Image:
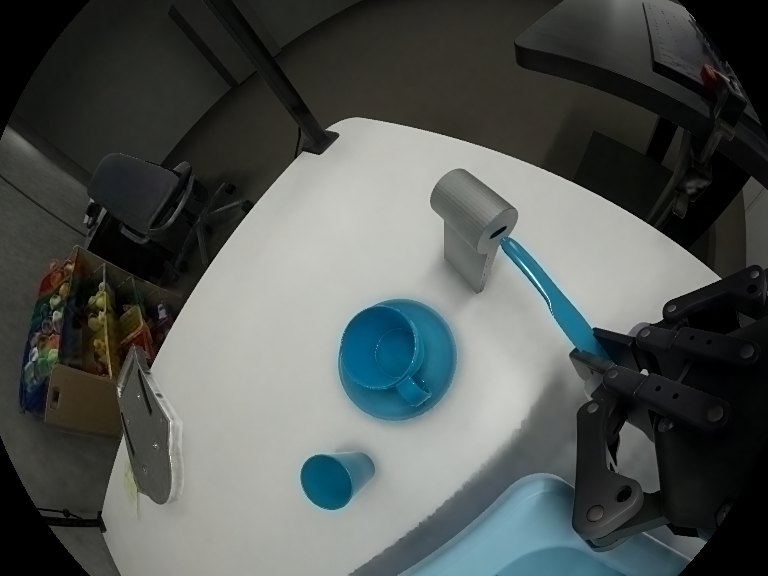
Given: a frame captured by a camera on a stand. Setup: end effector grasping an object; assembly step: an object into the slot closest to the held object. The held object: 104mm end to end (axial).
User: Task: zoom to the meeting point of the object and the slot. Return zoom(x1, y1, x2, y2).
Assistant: zoom(480, 200, 580, 300)
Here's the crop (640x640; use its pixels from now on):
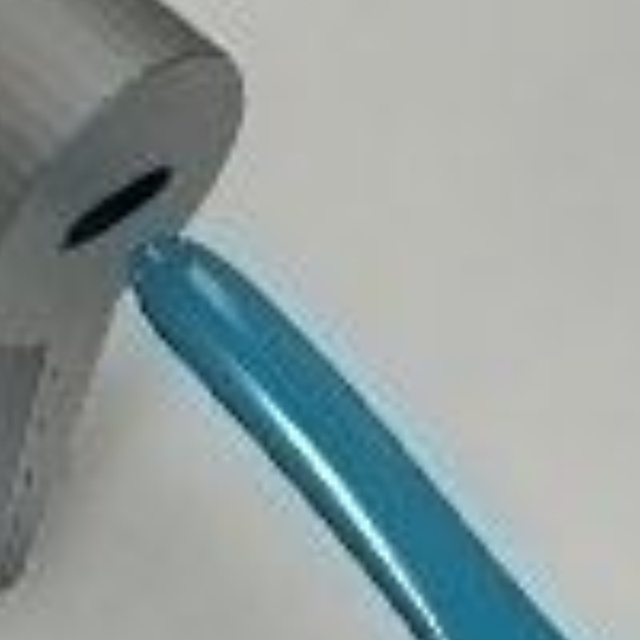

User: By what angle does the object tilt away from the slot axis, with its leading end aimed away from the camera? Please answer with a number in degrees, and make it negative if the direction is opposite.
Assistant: -5

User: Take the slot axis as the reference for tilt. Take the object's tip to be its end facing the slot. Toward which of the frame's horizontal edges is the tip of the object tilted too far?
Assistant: Toward the top edge

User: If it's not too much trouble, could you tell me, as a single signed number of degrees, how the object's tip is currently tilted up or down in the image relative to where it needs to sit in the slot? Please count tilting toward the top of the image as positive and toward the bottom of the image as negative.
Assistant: +3°

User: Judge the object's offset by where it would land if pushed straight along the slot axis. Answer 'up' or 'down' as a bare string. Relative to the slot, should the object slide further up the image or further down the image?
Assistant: up

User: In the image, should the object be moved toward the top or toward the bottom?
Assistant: Top

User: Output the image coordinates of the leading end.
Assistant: (143, 243)

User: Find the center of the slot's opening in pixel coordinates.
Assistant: (118, 206)

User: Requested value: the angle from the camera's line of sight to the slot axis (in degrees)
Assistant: 68

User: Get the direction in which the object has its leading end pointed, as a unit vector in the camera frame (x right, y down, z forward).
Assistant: [-0.53, -0.75, 0.40]

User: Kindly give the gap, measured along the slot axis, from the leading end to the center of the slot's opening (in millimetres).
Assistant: 4

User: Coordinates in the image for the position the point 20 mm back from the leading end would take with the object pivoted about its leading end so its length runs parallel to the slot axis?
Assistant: (291, 386)

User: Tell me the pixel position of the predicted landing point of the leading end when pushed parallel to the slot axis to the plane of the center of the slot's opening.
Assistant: (116, 218)
